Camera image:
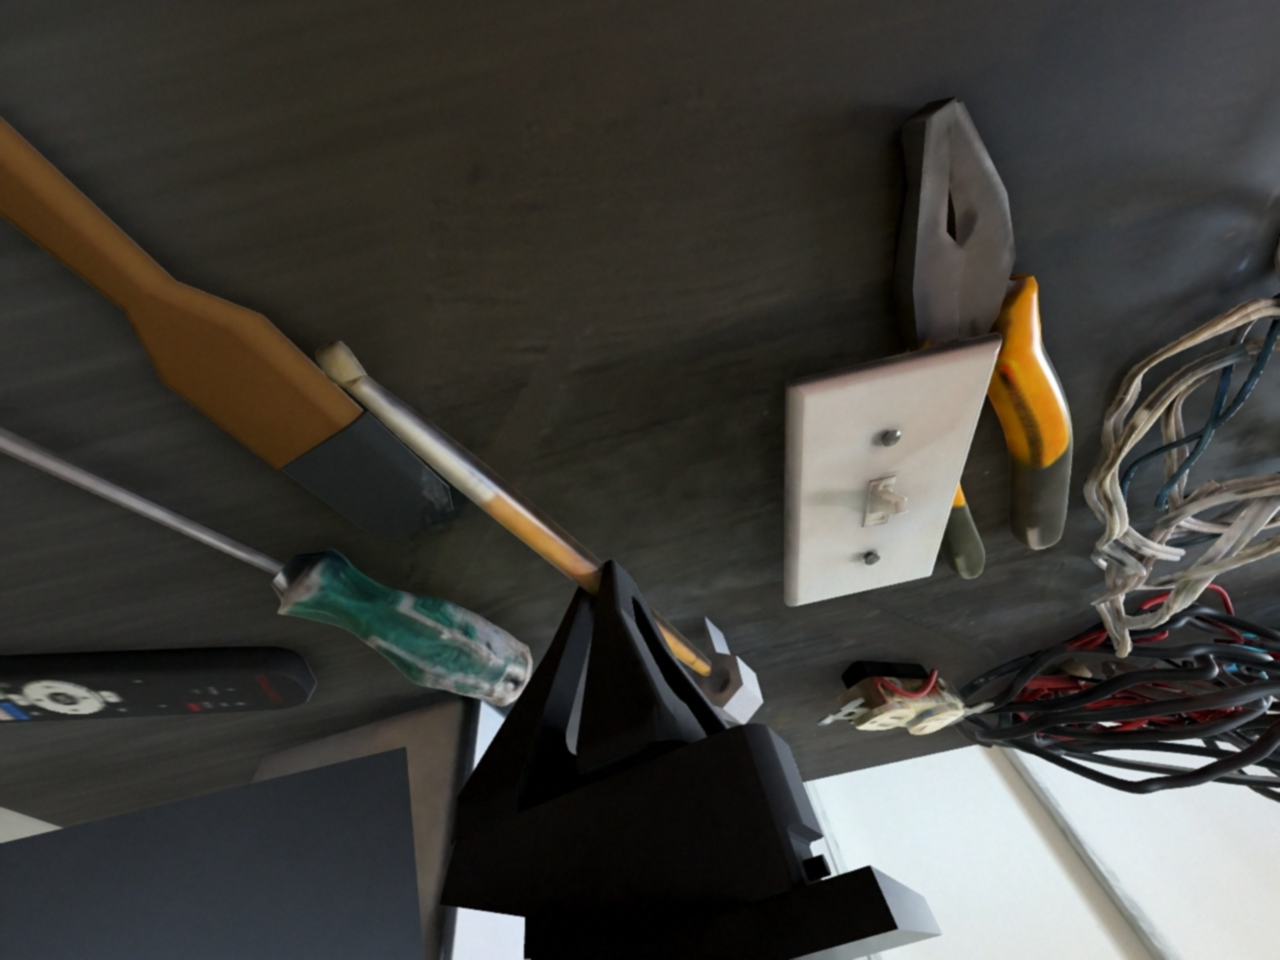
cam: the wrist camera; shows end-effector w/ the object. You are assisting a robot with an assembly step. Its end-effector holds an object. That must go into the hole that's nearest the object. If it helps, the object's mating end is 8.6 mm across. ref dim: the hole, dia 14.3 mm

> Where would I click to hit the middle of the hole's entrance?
(716, 678)
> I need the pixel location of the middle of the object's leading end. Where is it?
(707, 669)
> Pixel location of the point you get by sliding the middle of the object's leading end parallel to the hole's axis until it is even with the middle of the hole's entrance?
(709, 670)
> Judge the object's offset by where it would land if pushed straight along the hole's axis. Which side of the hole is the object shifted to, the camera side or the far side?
The far side, 6 mm.
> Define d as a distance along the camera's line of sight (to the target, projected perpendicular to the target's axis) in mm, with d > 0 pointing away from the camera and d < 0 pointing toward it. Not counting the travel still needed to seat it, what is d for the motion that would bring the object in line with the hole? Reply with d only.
-6
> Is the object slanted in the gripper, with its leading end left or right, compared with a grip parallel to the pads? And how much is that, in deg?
1 deg right
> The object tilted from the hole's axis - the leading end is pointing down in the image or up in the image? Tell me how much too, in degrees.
1 deg up
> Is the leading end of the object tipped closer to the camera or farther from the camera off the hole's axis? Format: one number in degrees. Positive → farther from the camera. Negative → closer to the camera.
7
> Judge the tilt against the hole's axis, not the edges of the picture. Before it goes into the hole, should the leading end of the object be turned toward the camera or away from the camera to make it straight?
toward
